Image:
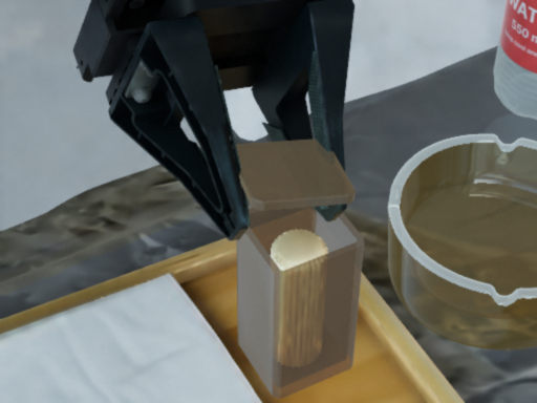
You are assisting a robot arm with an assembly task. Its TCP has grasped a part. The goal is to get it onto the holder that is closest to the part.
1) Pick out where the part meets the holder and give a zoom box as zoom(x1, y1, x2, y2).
zoom(160, 50, 430, 320)
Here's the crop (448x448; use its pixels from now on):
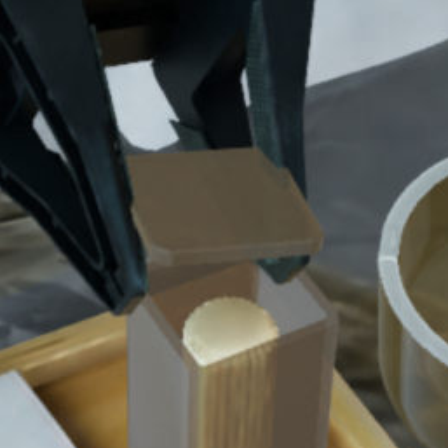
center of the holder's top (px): (231, 296)
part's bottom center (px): (216, 210)
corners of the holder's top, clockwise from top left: (117, 272), (263, 219), (347, 321), (195, 379)
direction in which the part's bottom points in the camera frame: [-0.10, 0.81, 0.57]
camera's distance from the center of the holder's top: 45.3 cm
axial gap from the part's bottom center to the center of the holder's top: 2.9 cm
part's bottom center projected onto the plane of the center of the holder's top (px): (213, 301)

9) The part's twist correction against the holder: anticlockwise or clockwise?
The twist correction is anticlockwise.

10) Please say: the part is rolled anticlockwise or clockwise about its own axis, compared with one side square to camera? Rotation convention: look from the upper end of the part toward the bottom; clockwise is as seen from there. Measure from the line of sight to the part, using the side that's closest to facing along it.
anticlockwise

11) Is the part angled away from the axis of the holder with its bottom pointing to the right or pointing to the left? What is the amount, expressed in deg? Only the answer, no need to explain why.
5° left

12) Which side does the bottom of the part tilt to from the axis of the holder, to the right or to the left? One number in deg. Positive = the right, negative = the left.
-5

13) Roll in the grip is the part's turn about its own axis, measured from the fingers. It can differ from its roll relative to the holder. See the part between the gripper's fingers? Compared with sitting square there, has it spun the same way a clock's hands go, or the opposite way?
It has spun the same way as a clock's hands, by 12°.

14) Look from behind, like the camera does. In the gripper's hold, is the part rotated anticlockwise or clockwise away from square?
It's rotated clockwise by 12 degrees.

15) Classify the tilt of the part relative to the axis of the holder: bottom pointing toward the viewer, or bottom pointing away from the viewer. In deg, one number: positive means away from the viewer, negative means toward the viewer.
-9

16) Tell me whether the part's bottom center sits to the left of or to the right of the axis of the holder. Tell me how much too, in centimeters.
0.4 cm left

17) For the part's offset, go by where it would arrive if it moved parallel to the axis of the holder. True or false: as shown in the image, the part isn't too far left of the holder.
False
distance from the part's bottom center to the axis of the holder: 0.4 cm
